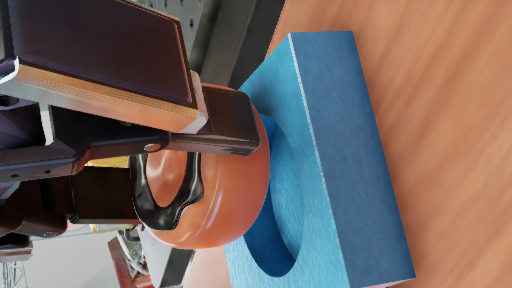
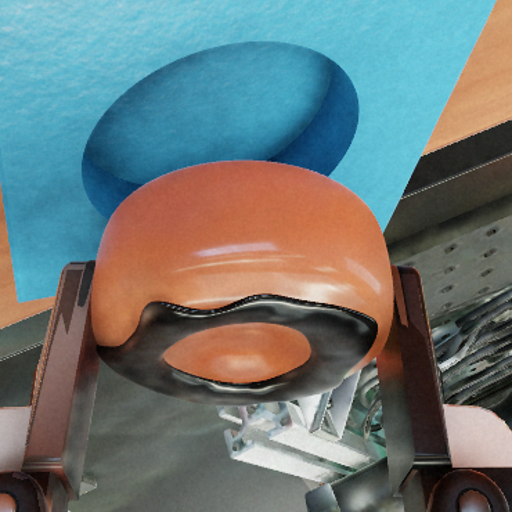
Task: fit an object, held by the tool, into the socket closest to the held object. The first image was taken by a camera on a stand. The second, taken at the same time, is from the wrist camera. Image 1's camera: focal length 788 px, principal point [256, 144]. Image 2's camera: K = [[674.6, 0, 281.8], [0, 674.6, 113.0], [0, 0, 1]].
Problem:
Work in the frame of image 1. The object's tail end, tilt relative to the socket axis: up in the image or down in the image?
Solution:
up
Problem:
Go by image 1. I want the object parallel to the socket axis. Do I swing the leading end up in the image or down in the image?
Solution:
up
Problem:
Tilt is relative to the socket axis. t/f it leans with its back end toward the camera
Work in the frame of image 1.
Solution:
true
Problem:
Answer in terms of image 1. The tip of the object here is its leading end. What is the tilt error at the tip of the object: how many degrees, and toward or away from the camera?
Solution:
17° away from the camera
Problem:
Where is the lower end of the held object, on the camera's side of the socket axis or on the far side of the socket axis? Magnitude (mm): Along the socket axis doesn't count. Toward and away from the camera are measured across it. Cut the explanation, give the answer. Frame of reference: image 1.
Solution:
far side, 4.6 mm
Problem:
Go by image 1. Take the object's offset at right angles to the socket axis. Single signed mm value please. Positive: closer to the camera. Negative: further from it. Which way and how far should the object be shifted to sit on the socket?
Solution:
4.6
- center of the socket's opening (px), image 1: [265, 195]
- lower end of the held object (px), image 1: [221, 166]
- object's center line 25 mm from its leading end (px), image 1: [165, 164]
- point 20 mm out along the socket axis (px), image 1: [215, 201]
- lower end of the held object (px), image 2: [244, 242]
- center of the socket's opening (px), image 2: [228, 152]
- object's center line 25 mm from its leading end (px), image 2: [243, 353]
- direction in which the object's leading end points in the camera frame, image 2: [-0.03, -0.72, 0.70]
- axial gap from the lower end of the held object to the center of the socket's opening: 14.4 mm
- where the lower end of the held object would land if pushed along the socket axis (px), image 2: [226, 191]
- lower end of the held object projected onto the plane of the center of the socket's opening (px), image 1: [256, 162]
